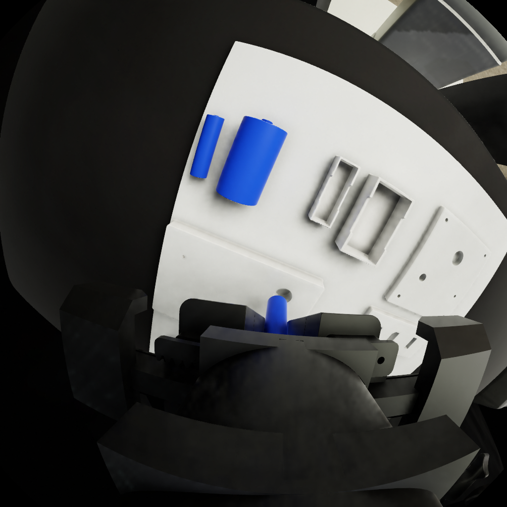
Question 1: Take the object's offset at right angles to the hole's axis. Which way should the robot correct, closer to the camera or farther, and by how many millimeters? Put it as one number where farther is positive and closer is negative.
+8.6 mm
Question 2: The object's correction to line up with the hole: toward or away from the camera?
Away
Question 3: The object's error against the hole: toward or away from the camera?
Toward
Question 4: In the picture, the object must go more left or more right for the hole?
More right
